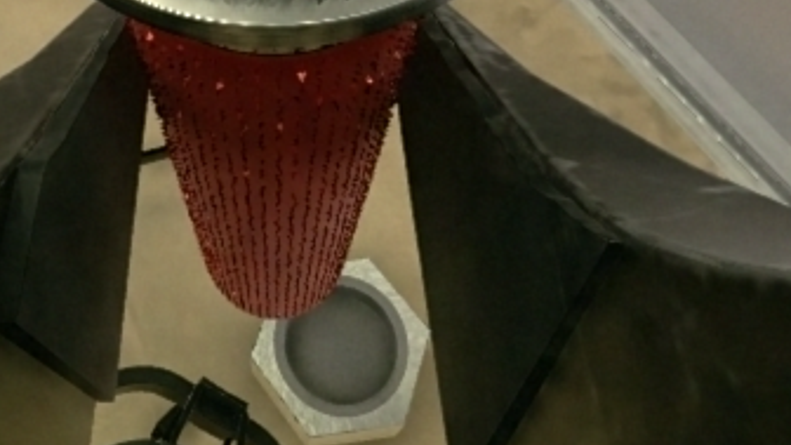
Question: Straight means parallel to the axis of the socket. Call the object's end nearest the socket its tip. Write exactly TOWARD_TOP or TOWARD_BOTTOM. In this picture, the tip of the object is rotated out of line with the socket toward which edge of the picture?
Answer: TOWARD_TOP
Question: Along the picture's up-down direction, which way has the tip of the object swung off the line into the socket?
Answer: Upward
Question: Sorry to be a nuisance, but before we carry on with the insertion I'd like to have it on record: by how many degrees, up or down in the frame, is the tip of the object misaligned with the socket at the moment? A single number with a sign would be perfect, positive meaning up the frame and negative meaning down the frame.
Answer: +4°
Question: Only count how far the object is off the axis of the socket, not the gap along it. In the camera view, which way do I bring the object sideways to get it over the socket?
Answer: To the right
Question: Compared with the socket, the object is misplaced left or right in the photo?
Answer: Left
